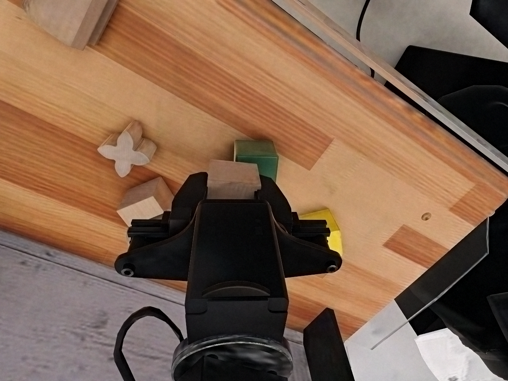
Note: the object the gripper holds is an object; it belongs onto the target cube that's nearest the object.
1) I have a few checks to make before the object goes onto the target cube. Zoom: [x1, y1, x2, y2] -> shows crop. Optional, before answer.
[170, 120, 320, 270]
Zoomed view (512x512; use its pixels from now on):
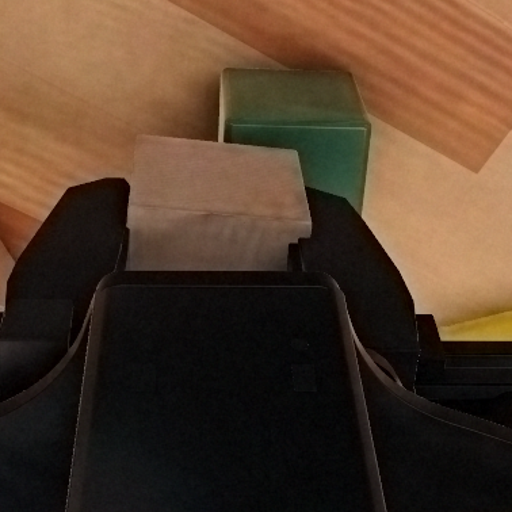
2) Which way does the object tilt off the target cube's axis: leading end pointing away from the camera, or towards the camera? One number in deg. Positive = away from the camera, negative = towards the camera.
1.2
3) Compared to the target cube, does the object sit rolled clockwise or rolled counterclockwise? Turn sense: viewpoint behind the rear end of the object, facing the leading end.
Clockwise
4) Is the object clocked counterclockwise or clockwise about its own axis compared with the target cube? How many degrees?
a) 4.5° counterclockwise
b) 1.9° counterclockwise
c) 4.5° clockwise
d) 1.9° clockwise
c
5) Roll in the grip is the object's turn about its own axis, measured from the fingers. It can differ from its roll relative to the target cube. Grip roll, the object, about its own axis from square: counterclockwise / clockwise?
Clockwise
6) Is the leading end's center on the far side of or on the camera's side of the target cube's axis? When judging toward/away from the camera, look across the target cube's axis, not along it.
Camera's side
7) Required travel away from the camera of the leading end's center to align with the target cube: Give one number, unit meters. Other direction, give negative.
0.001
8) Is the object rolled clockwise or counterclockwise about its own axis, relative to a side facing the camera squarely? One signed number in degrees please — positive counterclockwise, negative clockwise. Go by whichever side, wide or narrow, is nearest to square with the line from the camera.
-7.6
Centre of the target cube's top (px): [294, 189]
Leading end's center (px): [209, 209]
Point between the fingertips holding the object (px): [207, 232]
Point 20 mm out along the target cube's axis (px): [303, 239]
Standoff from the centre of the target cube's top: 0.007 m
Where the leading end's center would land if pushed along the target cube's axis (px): [209, 191]
